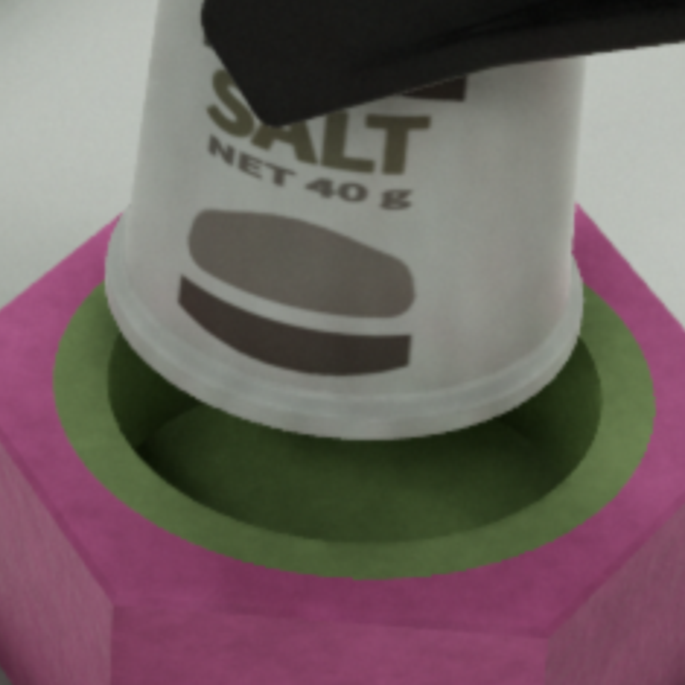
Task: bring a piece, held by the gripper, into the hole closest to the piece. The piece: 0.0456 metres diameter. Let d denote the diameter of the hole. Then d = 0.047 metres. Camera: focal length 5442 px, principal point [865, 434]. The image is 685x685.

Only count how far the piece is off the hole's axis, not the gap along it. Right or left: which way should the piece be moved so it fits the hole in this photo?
right

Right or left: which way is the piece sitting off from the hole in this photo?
left

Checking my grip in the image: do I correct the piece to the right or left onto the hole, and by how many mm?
Right, 1.7 mm

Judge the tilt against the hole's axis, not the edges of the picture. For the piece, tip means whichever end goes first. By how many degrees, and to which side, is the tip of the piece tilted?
2.0° to the left

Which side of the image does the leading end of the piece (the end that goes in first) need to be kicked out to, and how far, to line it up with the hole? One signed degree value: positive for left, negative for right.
-2.0°

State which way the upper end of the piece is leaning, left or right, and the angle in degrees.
Right, 2.0 degrees

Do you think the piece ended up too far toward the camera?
No

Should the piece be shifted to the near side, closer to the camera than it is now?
Yes
